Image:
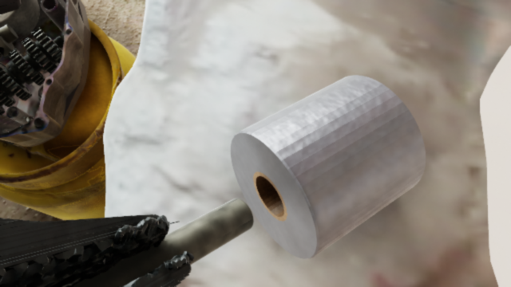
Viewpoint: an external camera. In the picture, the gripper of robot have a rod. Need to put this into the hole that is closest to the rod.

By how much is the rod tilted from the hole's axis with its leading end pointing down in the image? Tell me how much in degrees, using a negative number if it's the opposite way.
1
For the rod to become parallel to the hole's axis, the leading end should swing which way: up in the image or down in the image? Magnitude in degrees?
1 degree up
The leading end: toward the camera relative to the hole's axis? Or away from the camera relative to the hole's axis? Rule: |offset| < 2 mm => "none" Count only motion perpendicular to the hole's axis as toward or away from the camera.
none
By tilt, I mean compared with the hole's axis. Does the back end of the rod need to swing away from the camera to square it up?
Yes
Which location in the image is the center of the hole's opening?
(269, 196)
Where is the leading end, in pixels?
(243, 213)
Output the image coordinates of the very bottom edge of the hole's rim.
(281, 216)
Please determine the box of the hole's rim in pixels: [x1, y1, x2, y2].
[256, 176, 284, 217]
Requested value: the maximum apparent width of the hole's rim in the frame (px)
47
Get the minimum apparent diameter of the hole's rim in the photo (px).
17
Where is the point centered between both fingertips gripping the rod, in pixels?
(170, 249)
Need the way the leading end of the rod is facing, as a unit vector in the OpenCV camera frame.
[0.73, -0.33, 0.60]
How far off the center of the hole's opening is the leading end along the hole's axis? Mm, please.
11 mm
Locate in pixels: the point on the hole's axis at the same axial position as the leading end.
(242, 212)
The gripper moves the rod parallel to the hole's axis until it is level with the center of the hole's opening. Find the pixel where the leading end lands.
(270, 196)
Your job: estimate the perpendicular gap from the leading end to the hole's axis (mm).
0
